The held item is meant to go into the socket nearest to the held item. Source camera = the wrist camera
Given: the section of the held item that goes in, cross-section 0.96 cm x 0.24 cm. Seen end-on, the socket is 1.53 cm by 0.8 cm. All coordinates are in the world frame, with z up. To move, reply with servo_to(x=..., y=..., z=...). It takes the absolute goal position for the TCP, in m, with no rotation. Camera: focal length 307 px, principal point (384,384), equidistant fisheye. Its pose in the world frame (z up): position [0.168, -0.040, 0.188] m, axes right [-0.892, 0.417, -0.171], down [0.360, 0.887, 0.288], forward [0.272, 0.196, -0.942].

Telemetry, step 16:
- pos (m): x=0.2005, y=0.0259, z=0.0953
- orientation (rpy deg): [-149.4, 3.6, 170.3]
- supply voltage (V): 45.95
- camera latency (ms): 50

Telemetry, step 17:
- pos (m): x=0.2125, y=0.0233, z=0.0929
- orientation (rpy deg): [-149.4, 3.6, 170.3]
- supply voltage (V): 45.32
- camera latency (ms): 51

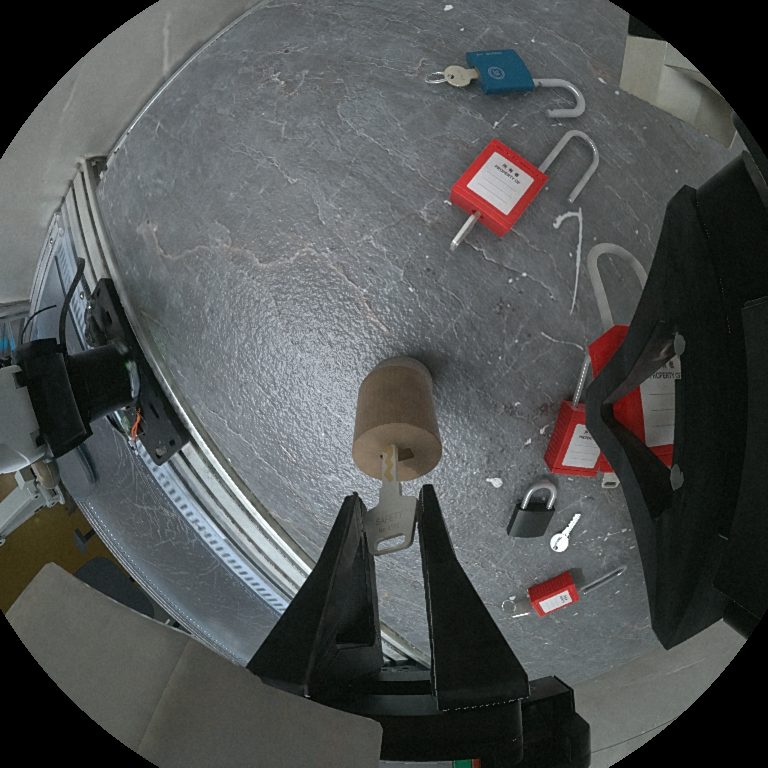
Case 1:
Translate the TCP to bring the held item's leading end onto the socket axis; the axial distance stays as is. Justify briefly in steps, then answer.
Now at x=0.2125, y=0.0233, z=0.0929
Move by x=-0.0002, y=0.0073, z=-0.0029
x: 0.2125 - 0.0002 = 0.2123
y: 0.0233 + 0.0073 = 0.0306
z: 0.0929 - 0.0029 = 0.0900
=> servo_to(x=0.2123, y=0.0306, z=0.0900)
